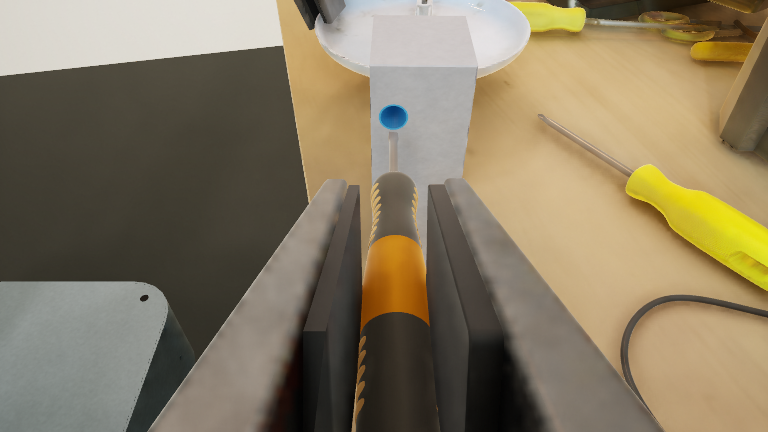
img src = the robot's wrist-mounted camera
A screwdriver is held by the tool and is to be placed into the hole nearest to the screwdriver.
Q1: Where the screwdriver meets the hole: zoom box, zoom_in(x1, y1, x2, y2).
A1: zoom_in(320, 60, 450, 190)
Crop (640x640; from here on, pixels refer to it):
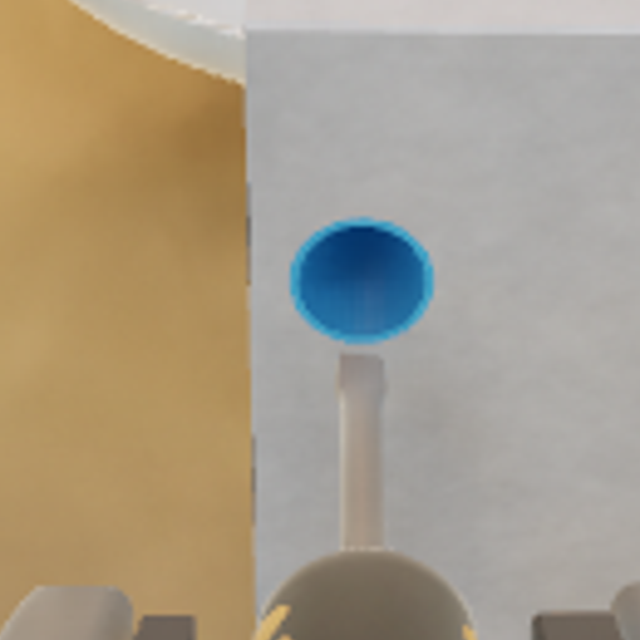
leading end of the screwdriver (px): [361, 359]
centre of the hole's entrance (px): [361, 282]
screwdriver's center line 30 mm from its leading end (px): [365, 551]
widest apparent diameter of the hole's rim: 128 px
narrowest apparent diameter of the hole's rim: 110 px
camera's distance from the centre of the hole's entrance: 18.7 cm
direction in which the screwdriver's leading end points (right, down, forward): [0.01, -0.53, 0.85]
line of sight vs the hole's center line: 32.4°
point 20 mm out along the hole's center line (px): [360, 438]

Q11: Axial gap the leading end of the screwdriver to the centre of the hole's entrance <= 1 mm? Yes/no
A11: no
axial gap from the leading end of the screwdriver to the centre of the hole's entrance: 13.1 mm
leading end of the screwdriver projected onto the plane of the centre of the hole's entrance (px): [362, 259]
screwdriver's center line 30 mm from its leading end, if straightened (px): [358, 632]

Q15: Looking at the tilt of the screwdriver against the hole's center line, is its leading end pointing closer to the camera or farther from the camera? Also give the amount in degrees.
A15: farther, 11.5°

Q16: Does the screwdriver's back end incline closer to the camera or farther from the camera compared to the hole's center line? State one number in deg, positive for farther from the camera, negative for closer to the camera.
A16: -11.5

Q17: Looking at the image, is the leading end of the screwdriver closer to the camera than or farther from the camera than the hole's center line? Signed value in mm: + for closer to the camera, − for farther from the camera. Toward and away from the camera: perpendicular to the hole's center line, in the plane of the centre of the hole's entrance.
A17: 2.0

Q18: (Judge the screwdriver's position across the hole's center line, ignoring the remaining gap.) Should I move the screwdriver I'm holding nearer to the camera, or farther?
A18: I should move it farther.

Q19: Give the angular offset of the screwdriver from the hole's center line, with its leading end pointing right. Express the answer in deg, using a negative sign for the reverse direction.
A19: -0.7

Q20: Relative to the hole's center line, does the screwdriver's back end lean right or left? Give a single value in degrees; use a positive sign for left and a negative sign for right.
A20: -0.7
